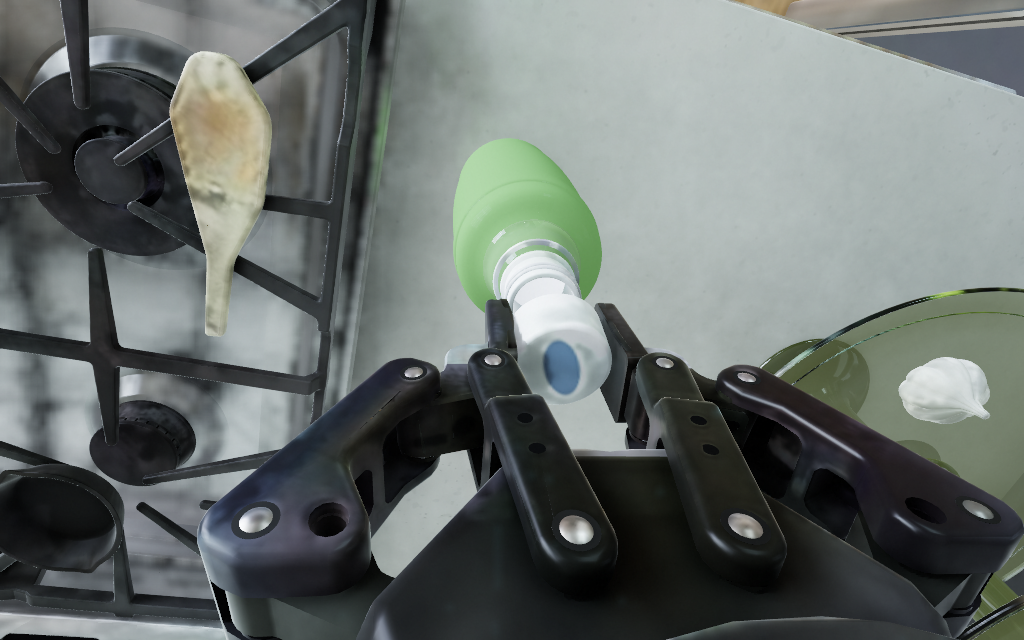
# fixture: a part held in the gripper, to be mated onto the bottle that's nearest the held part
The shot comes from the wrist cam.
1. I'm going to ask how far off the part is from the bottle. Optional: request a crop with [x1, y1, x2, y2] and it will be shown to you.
[470, 210, 670, 410]
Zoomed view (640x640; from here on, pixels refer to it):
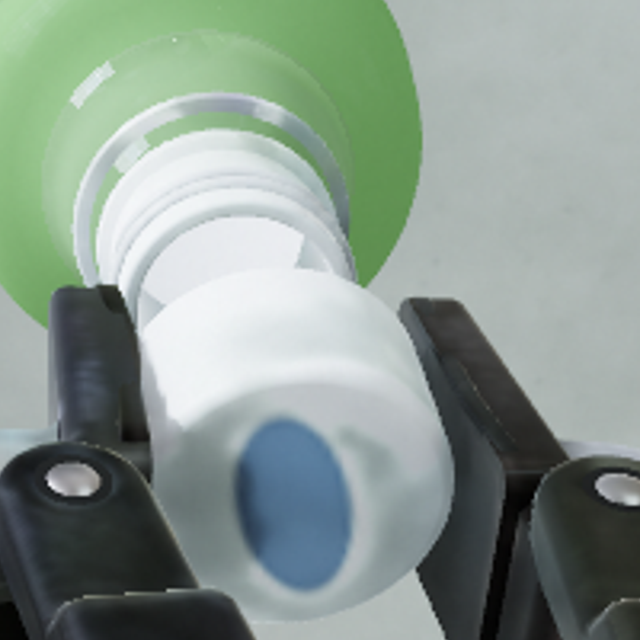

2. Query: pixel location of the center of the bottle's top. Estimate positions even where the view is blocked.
(238, 312)

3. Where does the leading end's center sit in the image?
(267, 398)

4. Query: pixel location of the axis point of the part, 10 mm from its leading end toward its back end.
(282, 460)

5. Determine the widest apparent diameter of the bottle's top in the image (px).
238

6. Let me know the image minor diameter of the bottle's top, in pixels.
213

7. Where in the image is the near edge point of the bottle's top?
(203, 206)

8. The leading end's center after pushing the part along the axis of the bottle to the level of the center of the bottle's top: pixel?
(238, 310)

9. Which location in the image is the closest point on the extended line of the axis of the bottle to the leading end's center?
(267, 400)

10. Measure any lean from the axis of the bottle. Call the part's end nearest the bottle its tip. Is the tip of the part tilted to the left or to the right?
The tip is tilted to the right.

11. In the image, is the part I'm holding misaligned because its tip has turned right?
Yes

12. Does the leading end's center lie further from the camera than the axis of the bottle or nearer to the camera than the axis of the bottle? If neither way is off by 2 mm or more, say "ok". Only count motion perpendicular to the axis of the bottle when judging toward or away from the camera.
ok

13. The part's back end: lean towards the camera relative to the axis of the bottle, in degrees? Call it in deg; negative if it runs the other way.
-7

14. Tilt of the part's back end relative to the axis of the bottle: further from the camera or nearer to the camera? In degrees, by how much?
7 degrees further
